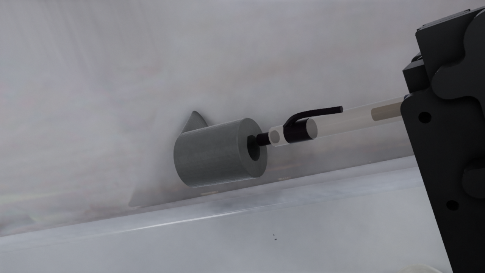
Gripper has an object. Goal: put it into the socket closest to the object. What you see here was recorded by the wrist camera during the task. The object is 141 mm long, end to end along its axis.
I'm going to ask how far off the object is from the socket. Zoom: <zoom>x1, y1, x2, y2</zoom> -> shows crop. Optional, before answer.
<zoom>240, 80, 340, 180</zoom>
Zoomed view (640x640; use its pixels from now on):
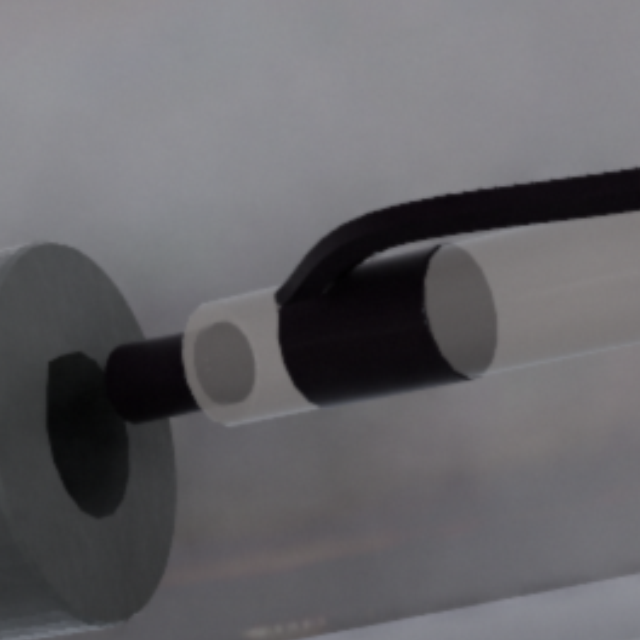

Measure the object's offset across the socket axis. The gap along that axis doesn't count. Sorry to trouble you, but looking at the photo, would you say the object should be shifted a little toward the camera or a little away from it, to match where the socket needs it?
toward

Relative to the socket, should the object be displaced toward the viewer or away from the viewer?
Toward the viewer

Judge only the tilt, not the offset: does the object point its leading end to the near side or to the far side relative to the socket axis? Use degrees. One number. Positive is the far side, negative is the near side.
11

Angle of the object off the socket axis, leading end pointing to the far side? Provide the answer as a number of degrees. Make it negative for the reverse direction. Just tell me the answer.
11

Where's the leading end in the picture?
(128, 384)

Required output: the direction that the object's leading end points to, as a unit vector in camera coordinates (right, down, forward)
[-0.75, 0.18, 0.64]

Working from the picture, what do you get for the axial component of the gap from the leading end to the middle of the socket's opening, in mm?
3.3 mm

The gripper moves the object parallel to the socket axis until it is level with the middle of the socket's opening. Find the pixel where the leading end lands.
(95, 391)
